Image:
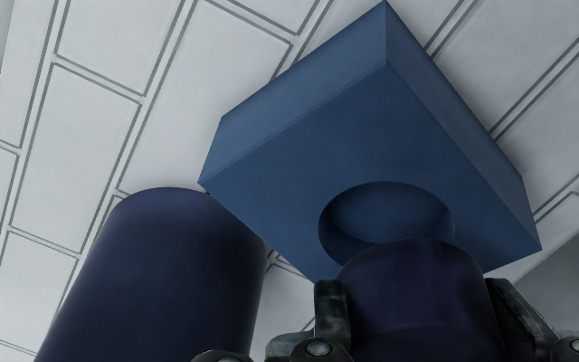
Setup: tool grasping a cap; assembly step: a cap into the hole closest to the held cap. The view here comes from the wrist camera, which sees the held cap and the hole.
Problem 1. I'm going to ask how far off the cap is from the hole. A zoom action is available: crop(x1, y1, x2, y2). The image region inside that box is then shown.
crop(249, 32, 579, 362)
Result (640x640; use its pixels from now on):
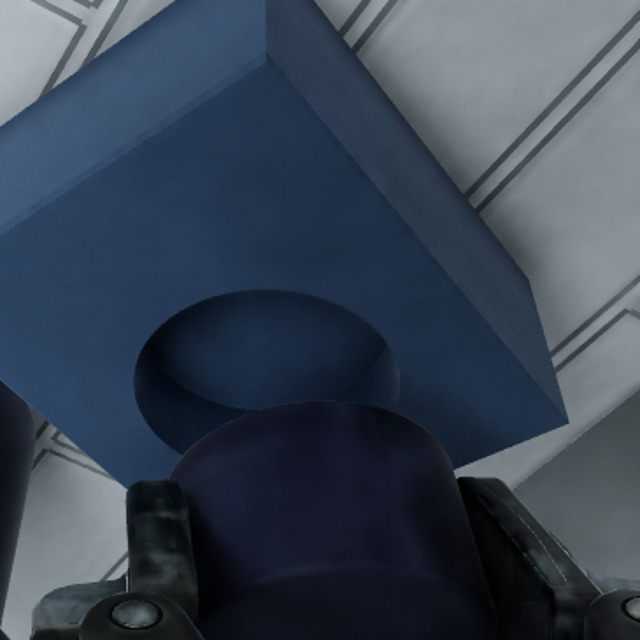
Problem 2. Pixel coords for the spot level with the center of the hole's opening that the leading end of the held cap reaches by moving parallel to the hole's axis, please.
(301,386)
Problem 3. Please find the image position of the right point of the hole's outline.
(400,389)
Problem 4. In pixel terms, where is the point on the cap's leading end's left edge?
(163,504)
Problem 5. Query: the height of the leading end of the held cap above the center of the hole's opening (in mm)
23
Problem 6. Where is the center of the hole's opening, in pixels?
(264,390)
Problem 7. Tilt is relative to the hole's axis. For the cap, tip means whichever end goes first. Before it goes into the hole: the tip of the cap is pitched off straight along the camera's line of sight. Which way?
Toward the lens
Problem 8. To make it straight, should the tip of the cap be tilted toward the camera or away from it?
The tip should be tilted 3° away from the camera.
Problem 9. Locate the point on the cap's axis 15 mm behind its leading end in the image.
(321,579)
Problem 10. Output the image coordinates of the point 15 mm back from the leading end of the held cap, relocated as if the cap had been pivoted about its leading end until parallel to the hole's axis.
(309,576)
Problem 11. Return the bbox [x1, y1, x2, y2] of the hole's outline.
[133, 290, 400, 477]
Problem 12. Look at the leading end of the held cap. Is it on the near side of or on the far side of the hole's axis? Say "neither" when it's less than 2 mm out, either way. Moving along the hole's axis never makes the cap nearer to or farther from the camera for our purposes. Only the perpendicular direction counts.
neither
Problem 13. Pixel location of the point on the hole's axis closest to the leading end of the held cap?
(265,496)
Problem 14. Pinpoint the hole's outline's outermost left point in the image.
(134,391)
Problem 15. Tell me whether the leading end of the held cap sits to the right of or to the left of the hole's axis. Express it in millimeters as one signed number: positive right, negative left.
6
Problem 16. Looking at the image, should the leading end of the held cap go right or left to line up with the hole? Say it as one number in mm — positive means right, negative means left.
-6
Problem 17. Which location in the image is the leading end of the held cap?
(305,492)
